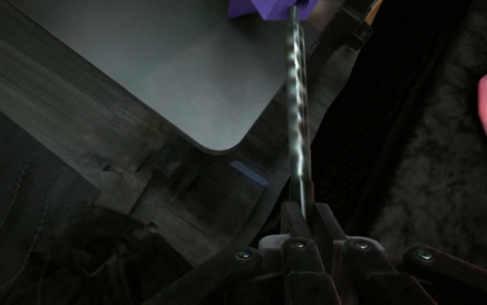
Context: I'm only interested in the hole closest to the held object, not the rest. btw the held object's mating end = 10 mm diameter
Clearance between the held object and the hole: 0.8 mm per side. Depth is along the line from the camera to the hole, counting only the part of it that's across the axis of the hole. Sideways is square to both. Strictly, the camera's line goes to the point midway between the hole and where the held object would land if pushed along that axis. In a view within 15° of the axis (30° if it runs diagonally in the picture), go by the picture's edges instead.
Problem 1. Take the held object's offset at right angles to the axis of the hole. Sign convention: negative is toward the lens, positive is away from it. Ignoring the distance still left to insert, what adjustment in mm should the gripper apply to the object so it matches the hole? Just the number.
6.5
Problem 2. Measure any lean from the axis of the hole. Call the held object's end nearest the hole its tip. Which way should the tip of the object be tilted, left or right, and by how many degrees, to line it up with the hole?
Left, 25.6 degrees
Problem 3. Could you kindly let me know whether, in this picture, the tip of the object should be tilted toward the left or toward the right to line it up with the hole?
The tip should be tilted toward the left.
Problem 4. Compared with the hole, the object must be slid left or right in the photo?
Right
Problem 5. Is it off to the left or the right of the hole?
left
